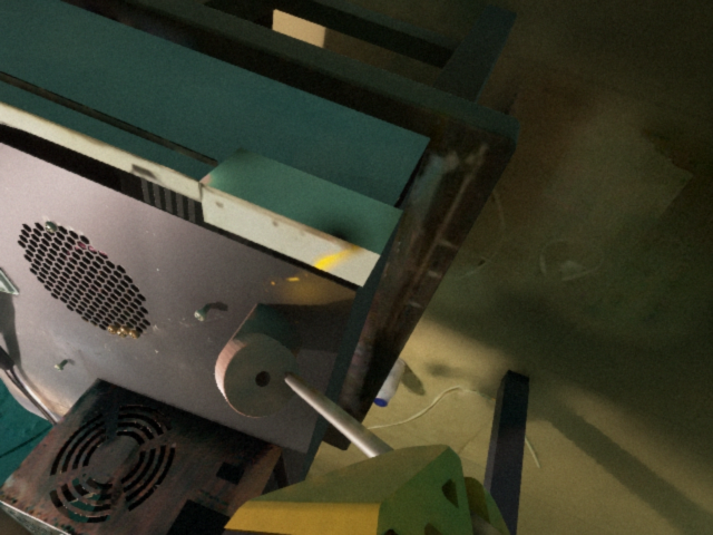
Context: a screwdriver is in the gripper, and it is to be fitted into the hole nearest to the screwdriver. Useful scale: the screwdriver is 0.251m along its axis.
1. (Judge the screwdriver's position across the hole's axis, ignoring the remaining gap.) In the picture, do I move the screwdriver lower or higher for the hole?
Move it lower in the picture.
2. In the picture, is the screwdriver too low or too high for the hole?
It's too high in the picture.
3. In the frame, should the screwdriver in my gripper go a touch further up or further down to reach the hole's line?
down
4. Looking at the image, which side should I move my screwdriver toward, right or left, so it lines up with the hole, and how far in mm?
Left, 8.3 mm
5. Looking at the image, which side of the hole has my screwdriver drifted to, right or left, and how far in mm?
Right, 8.3 mm
